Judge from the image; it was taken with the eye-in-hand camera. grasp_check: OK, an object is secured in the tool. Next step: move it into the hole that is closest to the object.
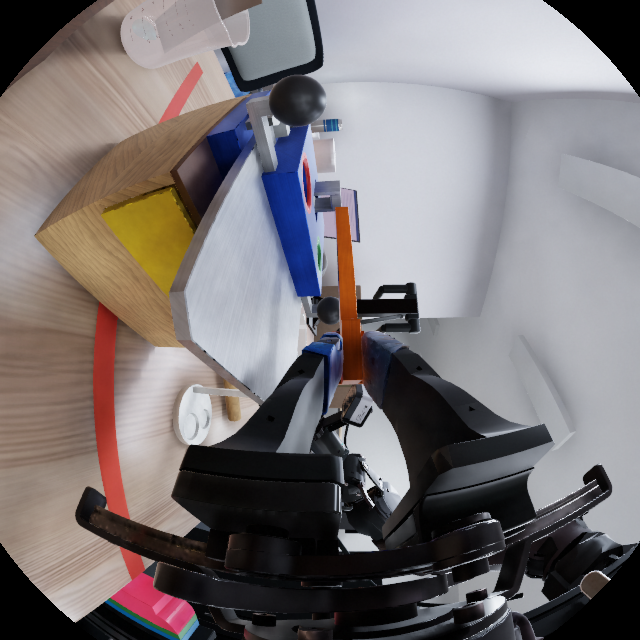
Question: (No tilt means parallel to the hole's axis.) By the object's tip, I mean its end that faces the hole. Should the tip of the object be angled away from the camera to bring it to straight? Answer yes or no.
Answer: yes
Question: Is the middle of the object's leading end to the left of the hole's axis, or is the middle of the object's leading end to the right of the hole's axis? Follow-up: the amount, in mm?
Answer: right, 12.3 mm
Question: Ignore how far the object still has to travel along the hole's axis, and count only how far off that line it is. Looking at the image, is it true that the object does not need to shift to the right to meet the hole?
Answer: Yes
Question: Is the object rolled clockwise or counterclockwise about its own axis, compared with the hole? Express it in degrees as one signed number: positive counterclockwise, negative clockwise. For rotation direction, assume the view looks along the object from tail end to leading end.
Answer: -4
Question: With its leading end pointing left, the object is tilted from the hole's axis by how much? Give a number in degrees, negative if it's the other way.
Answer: 3
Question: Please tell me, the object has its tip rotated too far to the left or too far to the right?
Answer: Too far to the left.
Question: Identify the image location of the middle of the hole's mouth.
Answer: (321, 202)
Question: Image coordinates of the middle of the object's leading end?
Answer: (341, 209)
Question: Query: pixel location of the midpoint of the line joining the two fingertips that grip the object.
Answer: (349, 334)
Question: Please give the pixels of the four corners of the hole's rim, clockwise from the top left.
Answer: (312, 196), (330, 195), (331, 207), (314, 208)
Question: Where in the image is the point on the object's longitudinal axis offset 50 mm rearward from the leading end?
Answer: (345, 280)
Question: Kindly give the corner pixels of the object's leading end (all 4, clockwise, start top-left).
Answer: (335, 206), (348, 206), (347, 211), (335, 211)
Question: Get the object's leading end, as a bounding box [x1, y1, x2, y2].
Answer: [335, 206, 348, 211]
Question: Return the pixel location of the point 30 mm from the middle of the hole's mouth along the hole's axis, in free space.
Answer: (319, 232)
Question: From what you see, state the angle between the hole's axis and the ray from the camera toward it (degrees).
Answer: 35°
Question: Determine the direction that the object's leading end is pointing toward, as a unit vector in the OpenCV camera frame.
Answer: [-0.01, -0.95, 0.31]
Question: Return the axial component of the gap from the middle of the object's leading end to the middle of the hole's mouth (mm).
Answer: 6.2 mm
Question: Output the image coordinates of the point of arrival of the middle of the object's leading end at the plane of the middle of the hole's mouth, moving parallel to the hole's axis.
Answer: (341, 203)
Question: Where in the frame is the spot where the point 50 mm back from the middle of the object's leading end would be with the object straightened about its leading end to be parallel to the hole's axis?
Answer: (342, 268)
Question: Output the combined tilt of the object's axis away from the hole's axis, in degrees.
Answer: 12°
